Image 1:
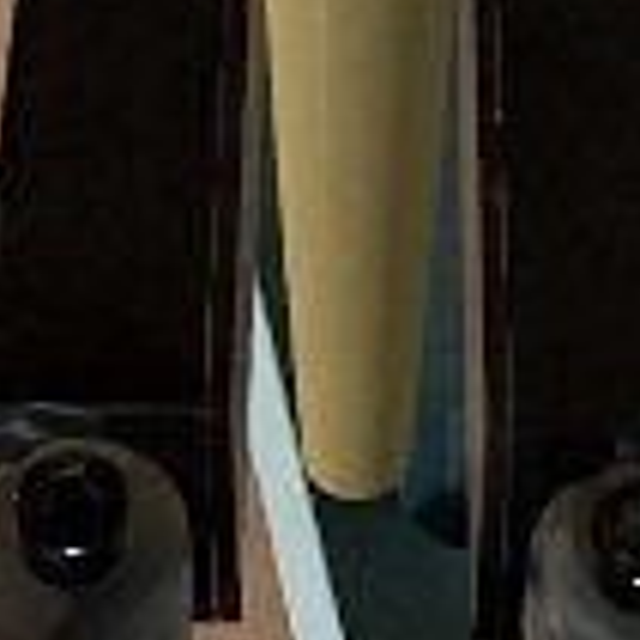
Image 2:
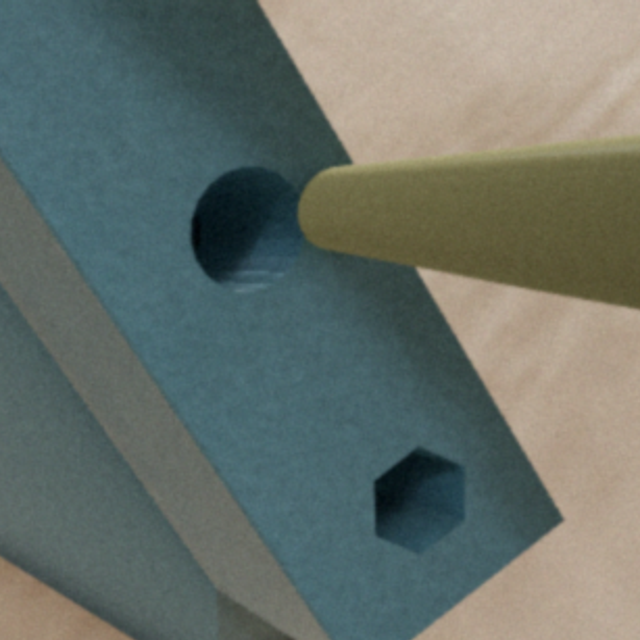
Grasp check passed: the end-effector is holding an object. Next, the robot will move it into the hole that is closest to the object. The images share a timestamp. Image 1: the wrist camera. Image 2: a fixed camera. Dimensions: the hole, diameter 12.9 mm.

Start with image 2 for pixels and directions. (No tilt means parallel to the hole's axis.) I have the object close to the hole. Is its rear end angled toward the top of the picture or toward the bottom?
Bottom
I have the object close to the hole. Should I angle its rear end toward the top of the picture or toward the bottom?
Top
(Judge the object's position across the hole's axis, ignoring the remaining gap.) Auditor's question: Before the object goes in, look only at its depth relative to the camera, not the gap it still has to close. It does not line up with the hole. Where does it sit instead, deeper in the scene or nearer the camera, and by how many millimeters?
Deeper in the scene, 9.6 mm
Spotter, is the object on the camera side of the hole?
No
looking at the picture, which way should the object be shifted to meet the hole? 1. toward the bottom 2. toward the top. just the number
1
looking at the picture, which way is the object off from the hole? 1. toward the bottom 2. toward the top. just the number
2
